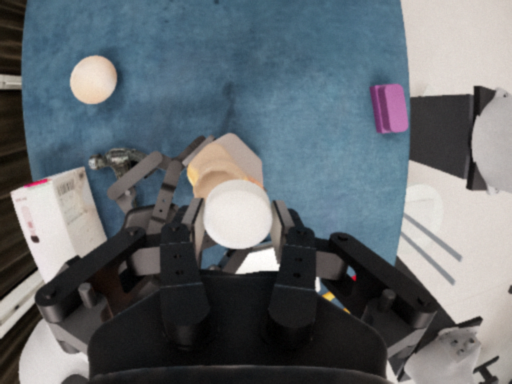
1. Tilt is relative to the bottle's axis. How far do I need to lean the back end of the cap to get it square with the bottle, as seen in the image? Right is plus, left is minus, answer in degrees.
-7°
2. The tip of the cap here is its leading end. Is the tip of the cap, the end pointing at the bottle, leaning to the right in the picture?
No
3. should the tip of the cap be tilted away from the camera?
yes
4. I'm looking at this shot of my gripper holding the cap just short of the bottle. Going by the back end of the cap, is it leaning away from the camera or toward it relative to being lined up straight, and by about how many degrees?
Away from the camera, 11°
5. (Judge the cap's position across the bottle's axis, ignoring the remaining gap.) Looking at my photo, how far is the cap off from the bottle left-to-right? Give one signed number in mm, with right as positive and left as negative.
+14.9 mm
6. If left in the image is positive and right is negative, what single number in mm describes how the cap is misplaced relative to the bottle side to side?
-14.9 mm
